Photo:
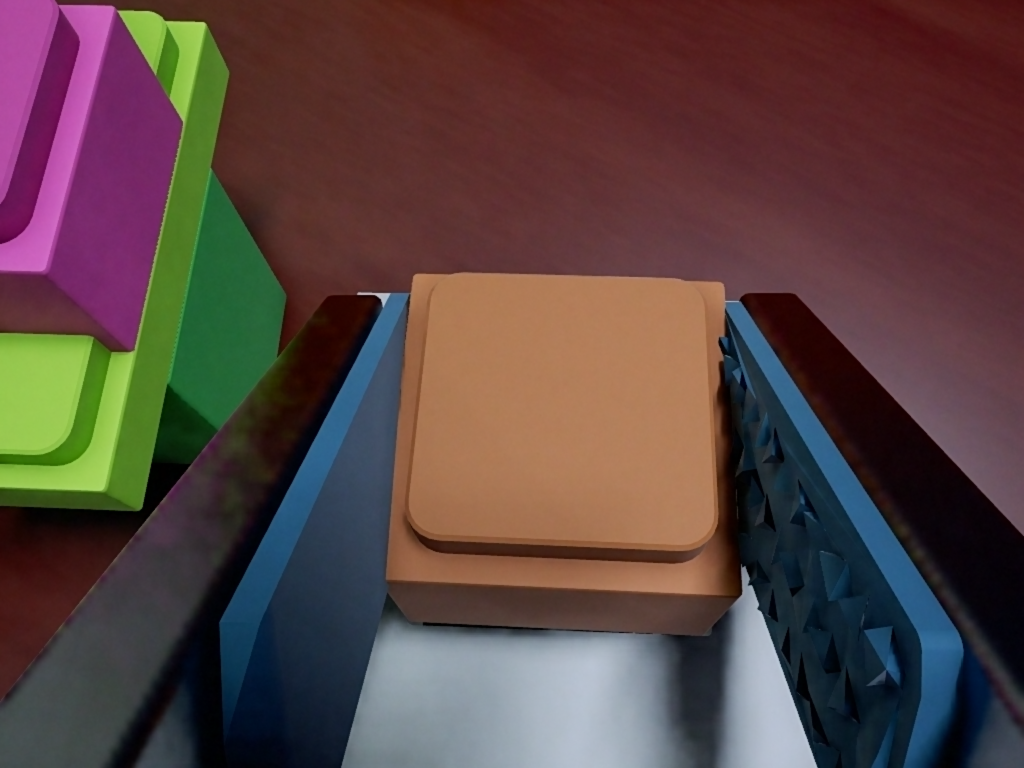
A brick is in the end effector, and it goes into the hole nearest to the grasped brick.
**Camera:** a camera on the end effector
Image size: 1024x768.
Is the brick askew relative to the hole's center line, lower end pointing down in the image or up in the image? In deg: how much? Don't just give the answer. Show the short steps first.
Lower end at (559, 486)
20 mm back along its center line: (562, 415)
If it were straight, that would be at (564, 431)
The difference has a component of 16.0 px up in the image
At about 10.25 px/mm, that's 16.0 / 10.25 = 1.6 mm
Its back end leans asin(1.6 / 20) = 5° that way, so its lower end points down in the image
So: 5° down
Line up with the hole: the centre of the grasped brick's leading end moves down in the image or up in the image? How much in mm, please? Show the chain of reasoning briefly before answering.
Lower end at (559, 486), hole at (561, 482)
Gap along the axis ≈ 6.6 mm
Pushed straight in, it lands at (558, 500)
Its miss has a component of 18.0 px down in the image
Scale that way ≈ 8.07 px/mm
Offset = 18.0 / 8.07 = 2.2 mm
So: 2.2 mm up
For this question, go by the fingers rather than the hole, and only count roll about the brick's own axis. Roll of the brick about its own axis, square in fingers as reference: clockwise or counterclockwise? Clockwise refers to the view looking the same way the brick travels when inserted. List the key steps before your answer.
Across its lower end, its midline runs from (421, 480) to (700, 492)
Square in the fingers, that would run from (420, 486) to (700, 486)
So it's rolled about 2° clockwise
So: Clockwise
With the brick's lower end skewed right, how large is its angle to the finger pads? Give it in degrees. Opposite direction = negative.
0
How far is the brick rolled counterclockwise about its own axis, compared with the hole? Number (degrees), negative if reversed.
-1
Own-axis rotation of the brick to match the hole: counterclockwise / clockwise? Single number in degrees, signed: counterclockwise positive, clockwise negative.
1
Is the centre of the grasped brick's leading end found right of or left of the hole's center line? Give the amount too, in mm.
0.4 mm left
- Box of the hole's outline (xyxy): [406, 347, 712, 636]
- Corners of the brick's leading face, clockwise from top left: (433, 358), (695, 366), (706, 636), (406, 621)
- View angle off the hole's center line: 15°
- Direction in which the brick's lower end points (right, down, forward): [0.03, 0.43, 0.90]
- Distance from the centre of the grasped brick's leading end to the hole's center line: 2.3 mm
